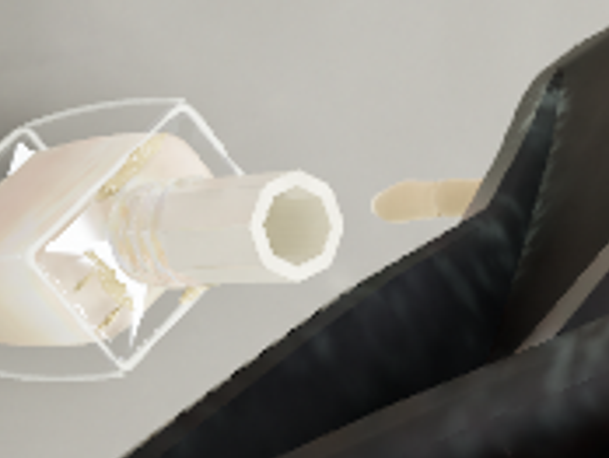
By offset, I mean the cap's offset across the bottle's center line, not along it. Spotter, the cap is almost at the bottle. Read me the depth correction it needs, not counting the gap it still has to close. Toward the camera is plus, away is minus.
-3.5 mm
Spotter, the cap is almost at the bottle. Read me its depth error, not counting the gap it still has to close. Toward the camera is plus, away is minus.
+3.5 mm
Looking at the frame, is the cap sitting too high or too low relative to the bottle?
Too high
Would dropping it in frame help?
Yes
